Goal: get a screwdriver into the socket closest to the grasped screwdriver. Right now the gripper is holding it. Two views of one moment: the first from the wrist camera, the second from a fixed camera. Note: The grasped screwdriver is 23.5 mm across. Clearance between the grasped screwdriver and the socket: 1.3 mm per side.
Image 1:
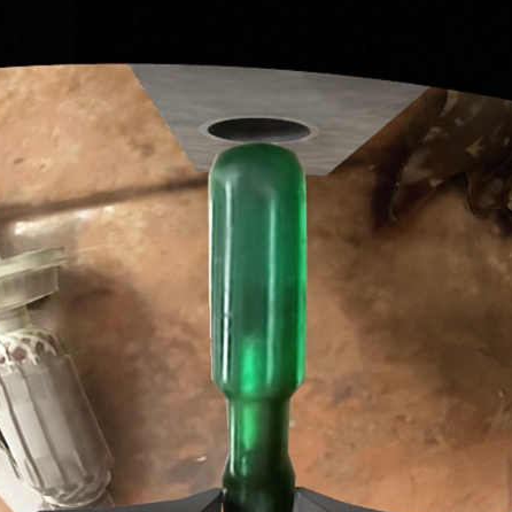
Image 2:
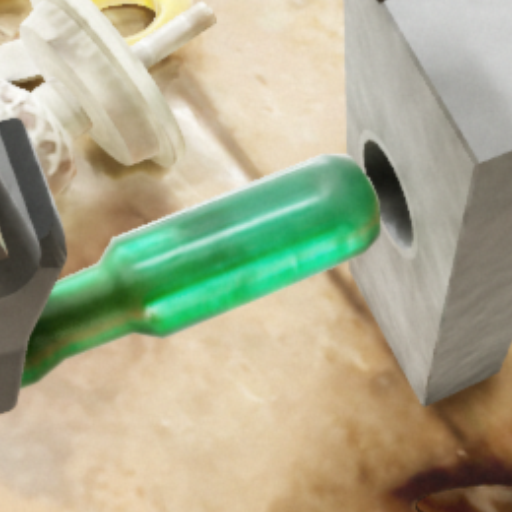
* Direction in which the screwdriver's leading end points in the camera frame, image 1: [0.00, -1.00, 0.06]
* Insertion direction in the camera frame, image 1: [0.03, -1.00, 0.03]
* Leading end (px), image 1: (256, 144)
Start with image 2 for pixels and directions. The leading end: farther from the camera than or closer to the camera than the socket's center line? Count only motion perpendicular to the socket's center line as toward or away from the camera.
Closer
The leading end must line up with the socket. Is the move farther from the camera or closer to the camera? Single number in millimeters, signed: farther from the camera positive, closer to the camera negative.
2
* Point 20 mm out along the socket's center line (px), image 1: (257, 210)
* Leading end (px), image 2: (371, 193)
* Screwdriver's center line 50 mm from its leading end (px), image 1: (257, 349)
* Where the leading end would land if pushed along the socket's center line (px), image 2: (386, 187)
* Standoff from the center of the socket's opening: 4 mm
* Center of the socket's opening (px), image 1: (259, 131)
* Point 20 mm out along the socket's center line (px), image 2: (310, 226)
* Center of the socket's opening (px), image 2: (387, 196)
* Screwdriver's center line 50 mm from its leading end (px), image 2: (169, 275)
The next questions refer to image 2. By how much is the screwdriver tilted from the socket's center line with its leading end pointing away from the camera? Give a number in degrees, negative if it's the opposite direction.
2
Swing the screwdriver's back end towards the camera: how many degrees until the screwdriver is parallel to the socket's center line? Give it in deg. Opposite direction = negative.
-2
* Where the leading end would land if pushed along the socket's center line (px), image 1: (256, 128)
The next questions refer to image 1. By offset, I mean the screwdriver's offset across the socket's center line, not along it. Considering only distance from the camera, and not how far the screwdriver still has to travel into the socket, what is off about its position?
It is too close to the camera
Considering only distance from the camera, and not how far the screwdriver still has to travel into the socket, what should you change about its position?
Move it farther from the camera
